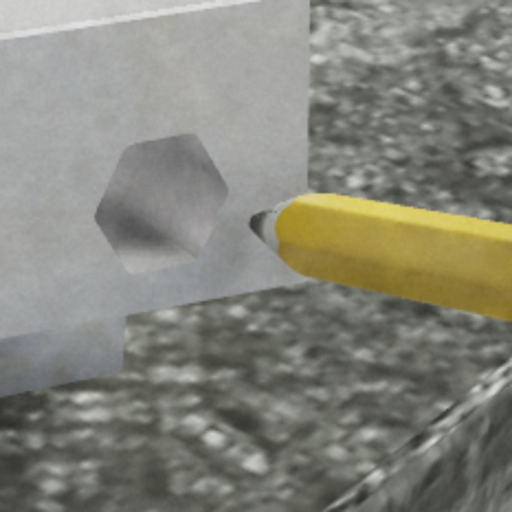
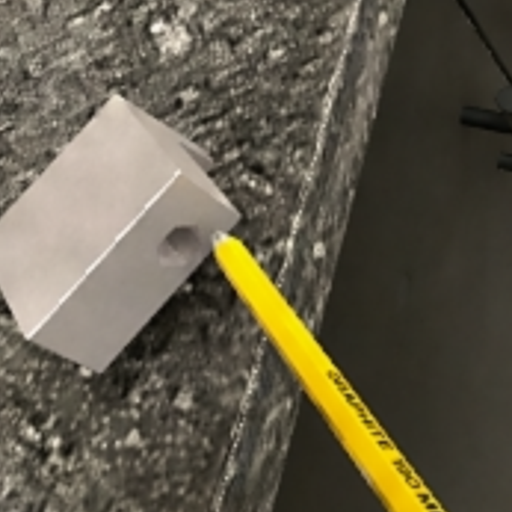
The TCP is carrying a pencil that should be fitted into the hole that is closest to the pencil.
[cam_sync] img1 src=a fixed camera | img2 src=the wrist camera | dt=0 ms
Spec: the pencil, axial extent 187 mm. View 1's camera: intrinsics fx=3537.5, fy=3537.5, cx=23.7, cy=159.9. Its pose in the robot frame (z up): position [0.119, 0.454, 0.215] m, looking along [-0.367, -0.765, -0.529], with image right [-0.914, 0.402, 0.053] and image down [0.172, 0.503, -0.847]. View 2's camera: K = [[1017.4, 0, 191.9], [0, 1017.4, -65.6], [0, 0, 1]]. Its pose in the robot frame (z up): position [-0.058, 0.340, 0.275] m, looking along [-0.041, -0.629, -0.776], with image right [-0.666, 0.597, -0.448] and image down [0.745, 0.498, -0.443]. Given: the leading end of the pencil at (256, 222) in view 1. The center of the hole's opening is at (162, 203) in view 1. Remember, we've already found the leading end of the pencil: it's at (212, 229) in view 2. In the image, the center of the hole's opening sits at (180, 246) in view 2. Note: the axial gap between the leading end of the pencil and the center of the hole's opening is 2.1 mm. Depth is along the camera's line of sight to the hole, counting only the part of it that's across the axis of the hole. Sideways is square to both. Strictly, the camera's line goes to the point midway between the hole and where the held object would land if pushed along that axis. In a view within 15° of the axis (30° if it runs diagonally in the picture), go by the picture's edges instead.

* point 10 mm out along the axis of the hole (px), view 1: (212, 239)
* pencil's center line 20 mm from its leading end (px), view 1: (362, 243)
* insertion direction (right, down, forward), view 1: [-0.40, -0.31, 0.86]
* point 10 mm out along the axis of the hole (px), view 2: (199, 272)
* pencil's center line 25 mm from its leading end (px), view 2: (252, 285)
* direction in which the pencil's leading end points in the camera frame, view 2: [-0.34, -0.24, 0.91]
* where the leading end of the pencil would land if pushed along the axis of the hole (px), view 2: (208, 224)
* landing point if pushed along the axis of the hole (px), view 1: (245, 215)
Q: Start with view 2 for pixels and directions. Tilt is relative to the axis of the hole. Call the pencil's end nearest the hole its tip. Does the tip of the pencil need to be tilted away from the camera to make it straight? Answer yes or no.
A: no
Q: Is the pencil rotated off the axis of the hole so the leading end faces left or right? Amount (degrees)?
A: 2° right
